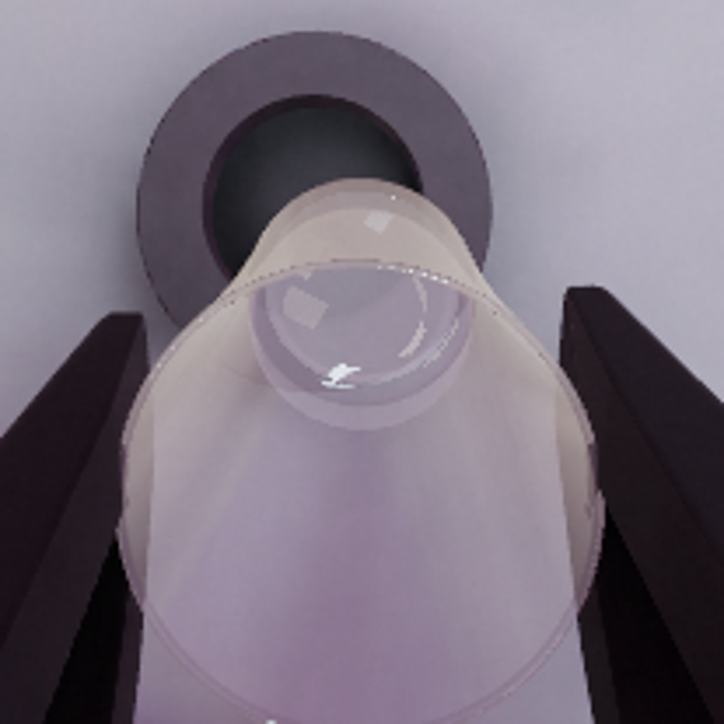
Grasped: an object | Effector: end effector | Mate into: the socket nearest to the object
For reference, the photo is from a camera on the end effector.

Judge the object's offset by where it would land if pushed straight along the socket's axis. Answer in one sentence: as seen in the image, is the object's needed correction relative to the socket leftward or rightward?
Its needed correction is leftward.
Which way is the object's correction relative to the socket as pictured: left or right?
Left
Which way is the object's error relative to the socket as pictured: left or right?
Right
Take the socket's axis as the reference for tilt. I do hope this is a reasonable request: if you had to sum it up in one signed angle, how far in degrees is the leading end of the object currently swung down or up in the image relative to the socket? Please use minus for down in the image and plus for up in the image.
+16°
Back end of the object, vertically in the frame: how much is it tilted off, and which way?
16°, down
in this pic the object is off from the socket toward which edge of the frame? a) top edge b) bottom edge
b
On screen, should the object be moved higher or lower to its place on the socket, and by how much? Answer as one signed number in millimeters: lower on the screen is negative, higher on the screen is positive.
+9 mm
